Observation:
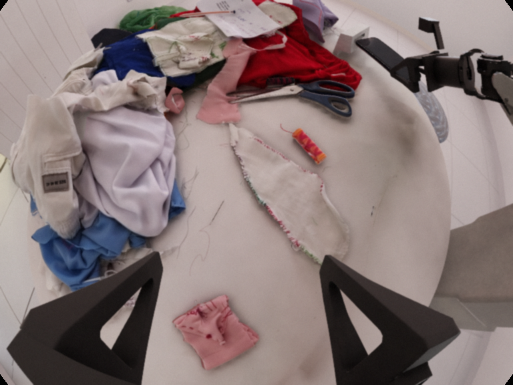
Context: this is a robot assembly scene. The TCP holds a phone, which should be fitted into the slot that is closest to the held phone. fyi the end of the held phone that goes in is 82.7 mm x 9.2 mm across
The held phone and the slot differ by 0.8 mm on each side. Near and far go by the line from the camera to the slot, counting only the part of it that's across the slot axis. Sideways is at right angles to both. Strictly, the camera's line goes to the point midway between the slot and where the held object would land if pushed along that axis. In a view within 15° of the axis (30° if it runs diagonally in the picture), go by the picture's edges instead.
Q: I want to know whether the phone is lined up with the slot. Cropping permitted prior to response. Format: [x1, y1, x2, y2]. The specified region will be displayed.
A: [320, 0, 440, 120]
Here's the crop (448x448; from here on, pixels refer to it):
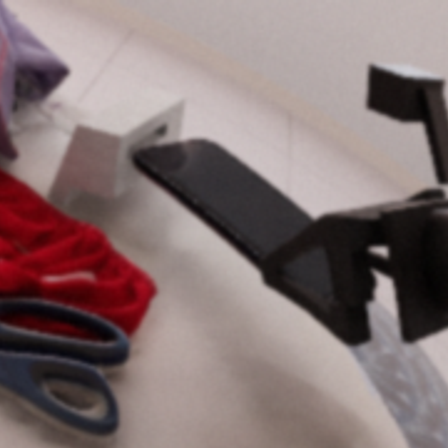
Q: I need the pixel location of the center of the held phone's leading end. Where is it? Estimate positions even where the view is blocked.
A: [166, 146]
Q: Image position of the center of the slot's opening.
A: [147, 141]
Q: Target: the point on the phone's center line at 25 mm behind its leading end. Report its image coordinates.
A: [193, 166]
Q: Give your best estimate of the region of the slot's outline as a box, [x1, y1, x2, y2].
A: [125, 122, 167, 162]
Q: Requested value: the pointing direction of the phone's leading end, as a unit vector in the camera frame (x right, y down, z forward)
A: [-0.45, -0.82, 0.35]
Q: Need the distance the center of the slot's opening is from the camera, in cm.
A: 59.4 cm
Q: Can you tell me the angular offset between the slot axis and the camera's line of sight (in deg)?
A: 74
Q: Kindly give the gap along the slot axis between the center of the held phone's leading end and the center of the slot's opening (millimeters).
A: 13.2
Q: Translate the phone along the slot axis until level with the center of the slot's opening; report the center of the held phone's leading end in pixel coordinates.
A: [147, 140]
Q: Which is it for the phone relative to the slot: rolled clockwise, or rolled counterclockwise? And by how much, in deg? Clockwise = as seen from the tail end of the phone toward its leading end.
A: 6° counterclockwise
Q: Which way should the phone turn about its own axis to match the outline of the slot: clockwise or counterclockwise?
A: Clockwise
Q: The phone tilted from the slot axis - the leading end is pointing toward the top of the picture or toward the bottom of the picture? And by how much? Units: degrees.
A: 17° up
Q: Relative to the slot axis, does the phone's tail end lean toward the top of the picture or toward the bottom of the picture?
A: Down
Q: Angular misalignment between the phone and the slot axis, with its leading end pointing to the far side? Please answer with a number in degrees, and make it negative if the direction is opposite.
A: 20
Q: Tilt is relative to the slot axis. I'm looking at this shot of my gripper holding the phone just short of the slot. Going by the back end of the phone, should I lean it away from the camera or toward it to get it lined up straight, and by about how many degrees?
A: Away from the camera, 20°
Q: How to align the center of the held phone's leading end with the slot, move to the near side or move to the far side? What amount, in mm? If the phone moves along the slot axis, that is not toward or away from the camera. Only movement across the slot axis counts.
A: Hard to tell from this view: somewhere between 9.0 mm to the near side and 17.0 mm to the far side. I'd look again from closer, or from another side.
